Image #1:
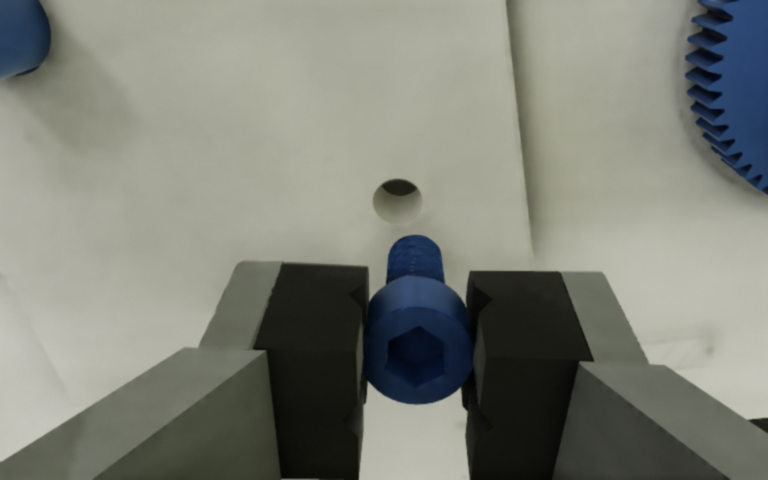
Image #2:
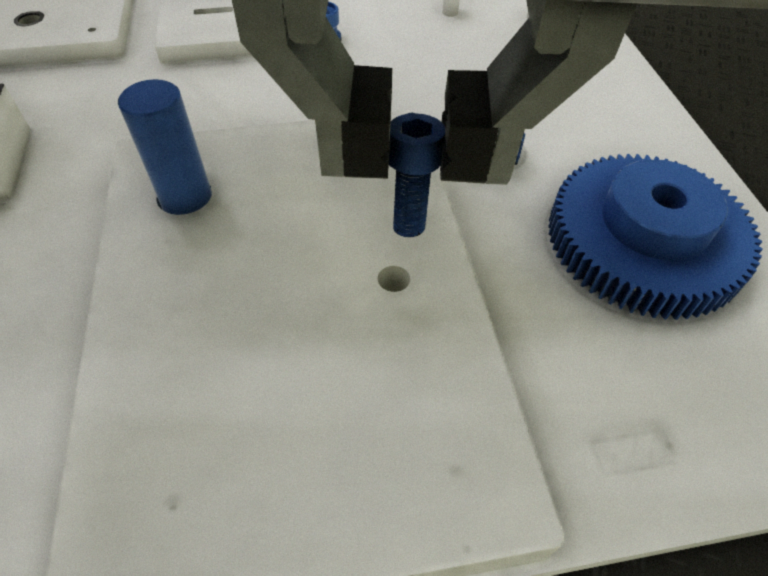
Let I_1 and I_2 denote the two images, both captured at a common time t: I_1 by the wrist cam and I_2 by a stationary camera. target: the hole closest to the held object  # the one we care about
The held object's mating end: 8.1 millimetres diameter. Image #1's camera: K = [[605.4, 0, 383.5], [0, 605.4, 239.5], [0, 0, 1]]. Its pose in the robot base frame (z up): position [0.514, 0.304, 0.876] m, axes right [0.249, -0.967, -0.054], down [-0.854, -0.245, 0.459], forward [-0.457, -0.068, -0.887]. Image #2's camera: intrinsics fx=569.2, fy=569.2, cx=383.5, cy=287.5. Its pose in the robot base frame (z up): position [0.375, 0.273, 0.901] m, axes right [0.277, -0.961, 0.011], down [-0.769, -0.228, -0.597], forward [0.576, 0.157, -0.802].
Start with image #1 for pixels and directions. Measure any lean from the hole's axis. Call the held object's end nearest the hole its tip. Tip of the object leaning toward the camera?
No
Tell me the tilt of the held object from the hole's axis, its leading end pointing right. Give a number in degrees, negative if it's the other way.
-0.6
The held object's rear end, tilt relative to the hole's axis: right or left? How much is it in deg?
0.6° right
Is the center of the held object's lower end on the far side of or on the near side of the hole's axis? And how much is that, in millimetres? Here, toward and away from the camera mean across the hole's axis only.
0 mm
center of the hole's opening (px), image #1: x=397, y=202
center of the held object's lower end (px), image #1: x=414, y=257
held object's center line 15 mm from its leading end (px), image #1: x=415, y=303
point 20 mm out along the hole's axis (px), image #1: x=393, y=255
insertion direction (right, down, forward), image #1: [0.05, -0.46, 0.89]
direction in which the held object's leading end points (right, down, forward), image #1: [0.04, -0.36, 0.93]
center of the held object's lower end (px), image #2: x=409, y=227
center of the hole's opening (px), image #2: x=393, y=278
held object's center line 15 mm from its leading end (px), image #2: x=412, y=177
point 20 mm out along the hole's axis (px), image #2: x=395, y=229
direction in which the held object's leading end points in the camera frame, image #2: [-0.03, 0.68, 0.73]
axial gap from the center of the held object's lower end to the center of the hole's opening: 21 mm
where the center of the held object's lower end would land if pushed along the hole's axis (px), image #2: x=405, y=278
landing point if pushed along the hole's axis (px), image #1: x=415, y=202
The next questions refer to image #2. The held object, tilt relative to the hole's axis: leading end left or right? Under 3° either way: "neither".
neither
